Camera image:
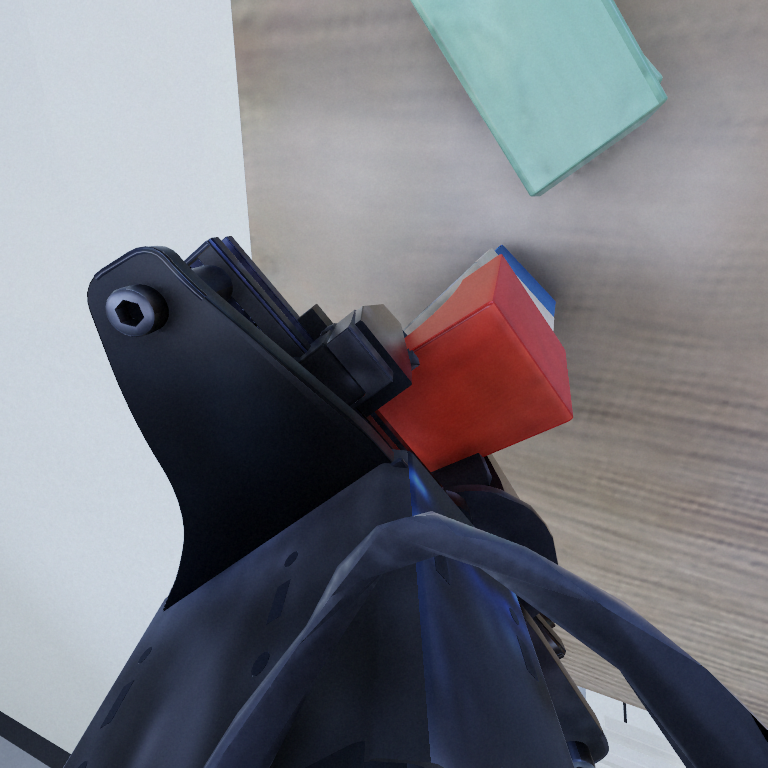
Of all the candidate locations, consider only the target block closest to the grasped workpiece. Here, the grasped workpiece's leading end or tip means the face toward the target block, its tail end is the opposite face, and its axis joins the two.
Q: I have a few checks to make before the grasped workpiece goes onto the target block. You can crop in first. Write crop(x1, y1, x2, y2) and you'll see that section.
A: crop(200, 90, 660, 550)
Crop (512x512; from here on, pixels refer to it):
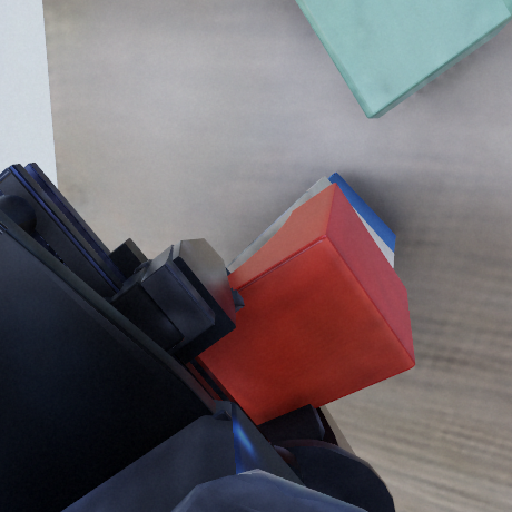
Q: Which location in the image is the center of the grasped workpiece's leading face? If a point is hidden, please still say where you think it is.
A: [260, 302]
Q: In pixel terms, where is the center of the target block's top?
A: [257, 316]
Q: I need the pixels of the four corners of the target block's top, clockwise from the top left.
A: [147, 338], [306, 188], [395, 287], [218, 415]
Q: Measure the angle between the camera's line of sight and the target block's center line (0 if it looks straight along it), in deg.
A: 26
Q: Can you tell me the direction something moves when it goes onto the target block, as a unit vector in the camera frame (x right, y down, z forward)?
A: [0.36, -0.37, 0.86]
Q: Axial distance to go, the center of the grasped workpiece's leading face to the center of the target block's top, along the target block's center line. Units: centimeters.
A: 0.59 cm
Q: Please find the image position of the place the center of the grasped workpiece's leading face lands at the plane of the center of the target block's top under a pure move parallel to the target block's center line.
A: [266, 295]
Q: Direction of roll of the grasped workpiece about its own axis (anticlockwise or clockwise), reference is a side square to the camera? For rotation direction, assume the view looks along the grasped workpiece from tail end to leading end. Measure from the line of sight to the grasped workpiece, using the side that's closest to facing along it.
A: Clockwise
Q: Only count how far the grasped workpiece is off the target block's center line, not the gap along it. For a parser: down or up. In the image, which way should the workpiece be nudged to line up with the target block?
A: down
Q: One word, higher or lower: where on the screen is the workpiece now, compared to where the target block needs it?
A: higher
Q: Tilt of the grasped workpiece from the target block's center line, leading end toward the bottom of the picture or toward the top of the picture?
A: Up
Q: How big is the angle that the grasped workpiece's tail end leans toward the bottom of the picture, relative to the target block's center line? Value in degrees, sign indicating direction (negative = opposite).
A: 9
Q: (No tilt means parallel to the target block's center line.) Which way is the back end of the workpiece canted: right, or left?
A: It's canted right.
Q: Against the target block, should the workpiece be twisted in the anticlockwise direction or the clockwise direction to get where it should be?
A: anticlockwise
